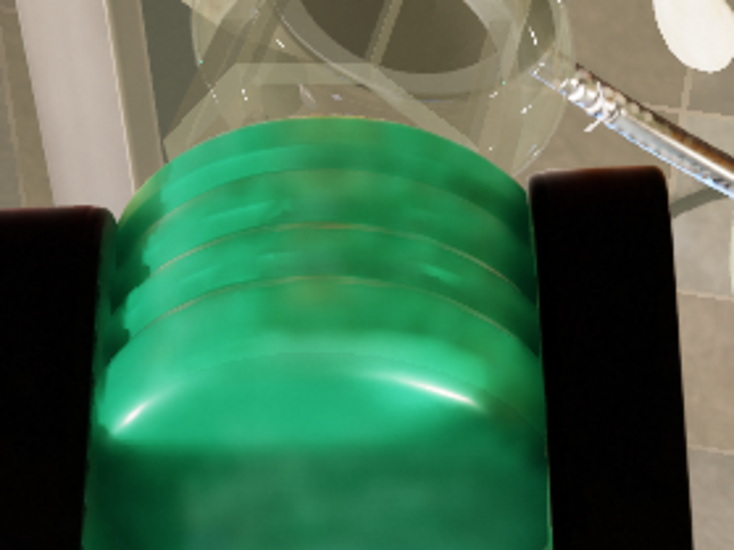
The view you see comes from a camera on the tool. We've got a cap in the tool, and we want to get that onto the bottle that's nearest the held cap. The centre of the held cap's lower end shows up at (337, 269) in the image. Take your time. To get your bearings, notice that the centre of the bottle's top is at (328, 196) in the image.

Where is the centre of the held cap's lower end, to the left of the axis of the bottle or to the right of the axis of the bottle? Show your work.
Leading end at (337, 269), bottle at (328, 196)
Gap along the axis ≈ 6.4 mm
Pushed straight on, it lands at (360, 201)
Its miss has a component of 32.3 px right
Scale that way ≈ 16.68 px/mm
Offset = 32.3 / 16.68 = 1.9 mm
So: right

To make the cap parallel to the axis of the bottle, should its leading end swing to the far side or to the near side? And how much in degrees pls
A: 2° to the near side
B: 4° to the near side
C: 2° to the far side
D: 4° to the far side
D

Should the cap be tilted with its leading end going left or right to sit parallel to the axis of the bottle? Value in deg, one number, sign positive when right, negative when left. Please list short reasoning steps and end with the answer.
Leading end at (337, 269)
10 mm back along its center line: (331, 406)
If it were straight, that would be at (296, 389)
The difference has a component of 38.9 px right
At about 18.55 px/mm, that's 38.9 / 18.55 = 2.1 mm
Its tail end leans asin(2.1 / 10) = 12° that way, so its leading end points left
So: 12

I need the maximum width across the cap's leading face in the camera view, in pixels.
451

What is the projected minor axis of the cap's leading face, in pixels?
303

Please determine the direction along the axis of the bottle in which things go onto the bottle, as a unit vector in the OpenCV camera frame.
[0.17, -0.66, 0.73]

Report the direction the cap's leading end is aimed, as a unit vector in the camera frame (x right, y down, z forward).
[-0.02, -0.76, 0.65]

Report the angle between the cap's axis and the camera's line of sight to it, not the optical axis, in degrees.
48
